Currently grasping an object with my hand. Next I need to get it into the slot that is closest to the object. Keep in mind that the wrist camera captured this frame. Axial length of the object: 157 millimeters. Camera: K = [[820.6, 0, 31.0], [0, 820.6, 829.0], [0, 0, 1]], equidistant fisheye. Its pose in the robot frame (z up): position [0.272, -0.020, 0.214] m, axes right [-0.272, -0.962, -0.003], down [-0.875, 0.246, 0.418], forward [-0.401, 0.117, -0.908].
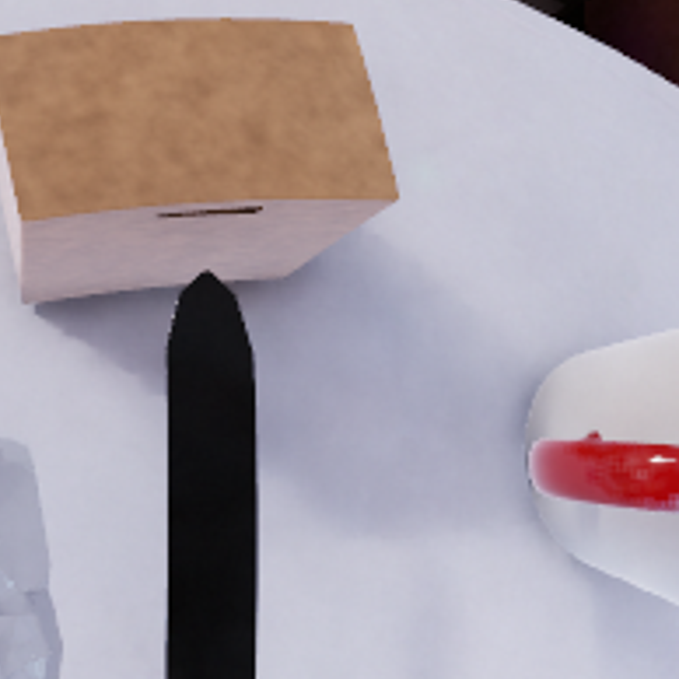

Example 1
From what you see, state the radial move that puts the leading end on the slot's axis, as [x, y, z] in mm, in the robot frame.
[-0.2, -2.3, 0.2]
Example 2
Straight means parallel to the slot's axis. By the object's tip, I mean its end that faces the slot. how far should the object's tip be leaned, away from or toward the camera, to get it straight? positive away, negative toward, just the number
-6.1°
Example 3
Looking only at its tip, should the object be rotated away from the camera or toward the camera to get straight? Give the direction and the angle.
Toward the camera, 6.1°
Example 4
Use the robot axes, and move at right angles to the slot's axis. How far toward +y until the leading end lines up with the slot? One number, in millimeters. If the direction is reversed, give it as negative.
-2
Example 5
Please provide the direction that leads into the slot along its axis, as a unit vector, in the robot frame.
[1.00, -0.10, 0.00]
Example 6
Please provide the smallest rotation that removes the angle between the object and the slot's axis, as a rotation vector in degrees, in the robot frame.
[0, -4, 9]
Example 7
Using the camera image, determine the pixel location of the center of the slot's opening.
(208, 213)
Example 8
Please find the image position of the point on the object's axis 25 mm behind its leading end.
(210, 400)
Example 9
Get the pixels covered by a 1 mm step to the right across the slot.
5.6
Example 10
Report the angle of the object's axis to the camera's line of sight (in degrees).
71.8°
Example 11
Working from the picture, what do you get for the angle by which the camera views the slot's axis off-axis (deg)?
73.8°
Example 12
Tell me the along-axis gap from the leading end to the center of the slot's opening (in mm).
11 mm
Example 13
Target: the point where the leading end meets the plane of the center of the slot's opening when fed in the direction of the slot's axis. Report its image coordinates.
(195, 214)
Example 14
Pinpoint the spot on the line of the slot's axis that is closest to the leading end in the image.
(219, 269)
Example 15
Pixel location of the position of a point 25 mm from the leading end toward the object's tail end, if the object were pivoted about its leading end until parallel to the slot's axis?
(230, 401)
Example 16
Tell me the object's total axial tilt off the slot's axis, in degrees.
10.0°
